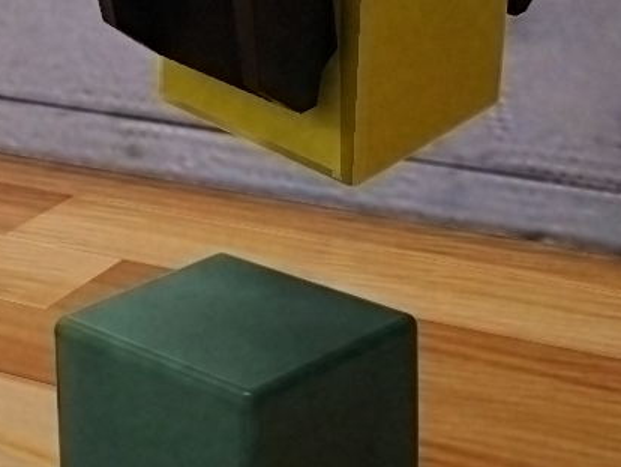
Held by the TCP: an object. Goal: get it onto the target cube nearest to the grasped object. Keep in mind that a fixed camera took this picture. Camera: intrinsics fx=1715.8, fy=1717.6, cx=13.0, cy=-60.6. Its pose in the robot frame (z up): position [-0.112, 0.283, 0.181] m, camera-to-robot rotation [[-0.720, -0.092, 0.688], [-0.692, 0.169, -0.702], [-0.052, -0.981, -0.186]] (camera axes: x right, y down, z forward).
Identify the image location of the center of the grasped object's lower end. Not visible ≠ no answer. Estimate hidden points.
[326, 104]
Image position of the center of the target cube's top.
[233, 313]
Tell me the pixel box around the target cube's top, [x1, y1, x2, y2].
[47, 246, 423, 397]
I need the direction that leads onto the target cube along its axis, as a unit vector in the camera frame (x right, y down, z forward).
[0.05, 0.98, 0.19]
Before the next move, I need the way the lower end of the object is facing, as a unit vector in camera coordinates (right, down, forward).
[0.04, 0.92, 0.39]
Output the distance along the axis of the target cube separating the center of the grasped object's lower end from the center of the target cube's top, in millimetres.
19.2
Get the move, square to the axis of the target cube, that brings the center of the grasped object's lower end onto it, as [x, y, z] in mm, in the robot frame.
[-1.2, 21.2, 0.0]
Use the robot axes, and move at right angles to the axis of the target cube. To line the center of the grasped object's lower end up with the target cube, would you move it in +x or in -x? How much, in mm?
1.2 mm -x
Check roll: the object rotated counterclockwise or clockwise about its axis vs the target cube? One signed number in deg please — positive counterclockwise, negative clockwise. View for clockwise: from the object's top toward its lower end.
1
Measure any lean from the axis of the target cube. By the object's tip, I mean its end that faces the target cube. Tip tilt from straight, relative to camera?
12° away from the camera.
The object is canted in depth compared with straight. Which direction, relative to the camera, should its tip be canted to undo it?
Toward the camera
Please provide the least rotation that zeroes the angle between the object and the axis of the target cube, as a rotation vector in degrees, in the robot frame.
[8, 9, 0]
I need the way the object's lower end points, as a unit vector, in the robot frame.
[0.15, -0.14, -0.98]
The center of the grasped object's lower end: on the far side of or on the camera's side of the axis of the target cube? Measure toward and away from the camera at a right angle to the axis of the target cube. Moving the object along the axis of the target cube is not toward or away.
Far side
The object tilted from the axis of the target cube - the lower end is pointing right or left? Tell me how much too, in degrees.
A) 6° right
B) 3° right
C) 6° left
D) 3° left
D
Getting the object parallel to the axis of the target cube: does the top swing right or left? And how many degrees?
3° left
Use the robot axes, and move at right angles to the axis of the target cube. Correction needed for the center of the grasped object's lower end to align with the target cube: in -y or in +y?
+y
